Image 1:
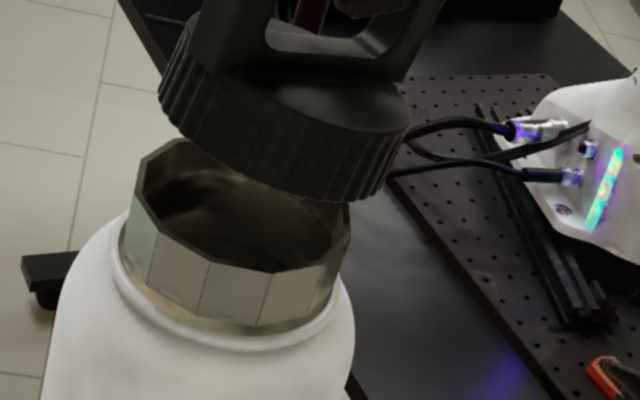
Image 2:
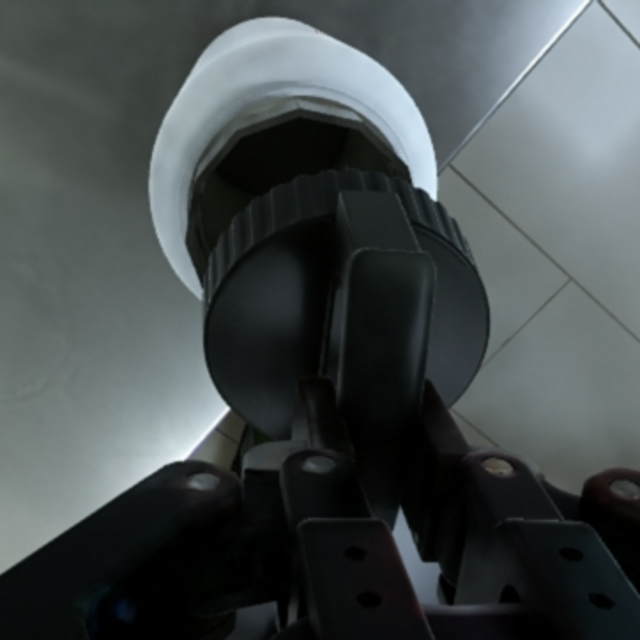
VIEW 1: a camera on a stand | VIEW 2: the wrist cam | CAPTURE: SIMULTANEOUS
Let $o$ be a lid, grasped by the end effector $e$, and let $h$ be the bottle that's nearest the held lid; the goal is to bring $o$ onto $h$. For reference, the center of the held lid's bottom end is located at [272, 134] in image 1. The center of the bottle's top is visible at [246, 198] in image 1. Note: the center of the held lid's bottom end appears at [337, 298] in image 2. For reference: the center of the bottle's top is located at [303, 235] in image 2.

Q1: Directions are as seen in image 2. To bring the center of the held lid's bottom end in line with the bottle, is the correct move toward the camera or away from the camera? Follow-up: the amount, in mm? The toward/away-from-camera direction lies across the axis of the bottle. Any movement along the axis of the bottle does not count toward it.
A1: 14.5 mm toward

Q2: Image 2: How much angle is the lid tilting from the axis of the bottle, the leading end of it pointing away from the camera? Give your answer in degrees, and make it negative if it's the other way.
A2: -11

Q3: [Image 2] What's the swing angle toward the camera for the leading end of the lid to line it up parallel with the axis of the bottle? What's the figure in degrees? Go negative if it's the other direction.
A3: -11

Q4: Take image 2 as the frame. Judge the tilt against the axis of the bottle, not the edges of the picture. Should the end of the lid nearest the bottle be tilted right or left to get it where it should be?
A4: left

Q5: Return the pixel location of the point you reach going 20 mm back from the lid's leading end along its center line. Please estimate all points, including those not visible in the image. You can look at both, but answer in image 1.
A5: [300, 73]

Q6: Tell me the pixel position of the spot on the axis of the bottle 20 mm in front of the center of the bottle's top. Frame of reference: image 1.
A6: [263, 139]

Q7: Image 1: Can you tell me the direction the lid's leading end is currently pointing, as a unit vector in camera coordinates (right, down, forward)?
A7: [-0.40, 0.82, 0.41]

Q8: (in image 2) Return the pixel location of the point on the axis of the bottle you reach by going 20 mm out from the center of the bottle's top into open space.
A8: [309, 257]

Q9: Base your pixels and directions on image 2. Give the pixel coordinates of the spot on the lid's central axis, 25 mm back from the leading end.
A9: [348, 354]

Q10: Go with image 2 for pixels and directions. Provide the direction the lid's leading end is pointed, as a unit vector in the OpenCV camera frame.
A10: [-0.04, -0.64, 0.76]

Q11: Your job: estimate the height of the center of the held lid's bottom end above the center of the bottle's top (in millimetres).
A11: 13.3

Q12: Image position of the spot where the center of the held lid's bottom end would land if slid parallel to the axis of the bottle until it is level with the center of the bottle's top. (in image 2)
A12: [332, 281]

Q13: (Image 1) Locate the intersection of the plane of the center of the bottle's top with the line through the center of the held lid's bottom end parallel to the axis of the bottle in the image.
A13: [261, 172]
